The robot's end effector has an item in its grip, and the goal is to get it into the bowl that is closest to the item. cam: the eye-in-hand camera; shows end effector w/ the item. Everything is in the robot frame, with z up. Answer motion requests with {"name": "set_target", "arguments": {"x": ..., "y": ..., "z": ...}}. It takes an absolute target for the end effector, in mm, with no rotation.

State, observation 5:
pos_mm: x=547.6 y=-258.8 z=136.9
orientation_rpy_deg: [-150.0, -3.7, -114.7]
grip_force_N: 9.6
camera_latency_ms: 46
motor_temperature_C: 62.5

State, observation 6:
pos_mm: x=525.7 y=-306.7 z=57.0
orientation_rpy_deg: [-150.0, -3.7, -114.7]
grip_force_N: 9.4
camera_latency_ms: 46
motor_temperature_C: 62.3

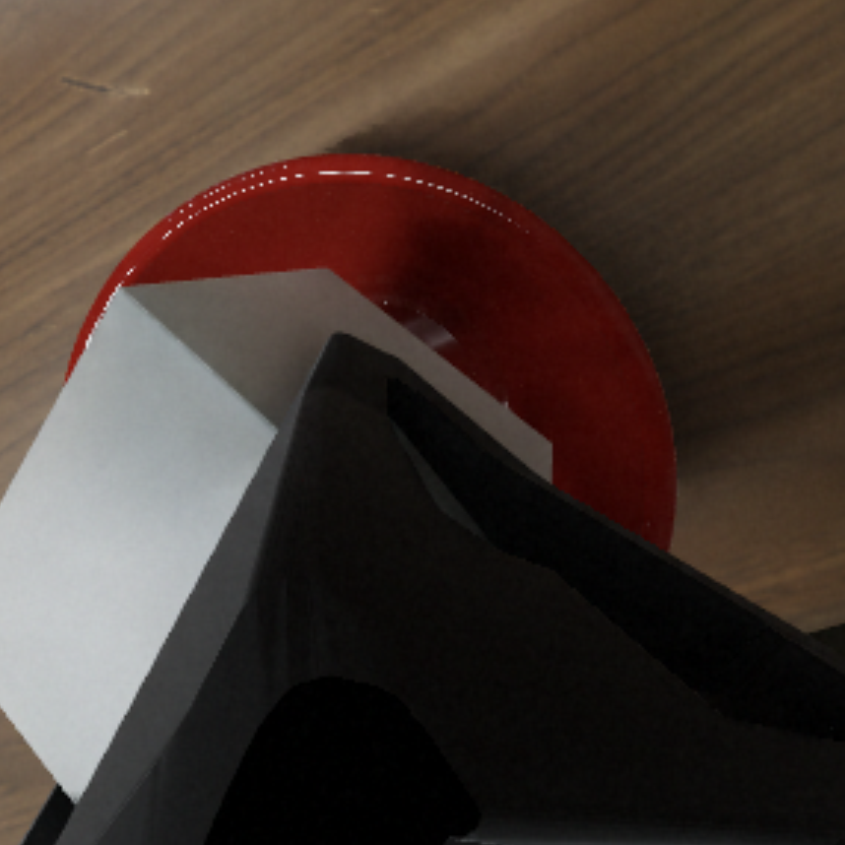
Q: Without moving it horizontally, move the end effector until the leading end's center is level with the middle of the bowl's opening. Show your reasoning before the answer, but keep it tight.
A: Now at x=525.7 y=-306.7 z=57.0
Move by x=0.0 y=0.0 z=-6.9
x: 525.7 + 0.0 = 525.7
y: -306.7 + 0.0 = -306.7
z: 57.0 - 6.9 = 50.1
Answer: {"name": "set_target", "arguments": {"x": 525.7, "y": -306.7, "z": 50.1}}
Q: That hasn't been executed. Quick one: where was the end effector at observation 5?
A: x=547.6 y=-258.8 z=136.9
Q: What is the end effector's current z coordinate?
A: 57.0 mm
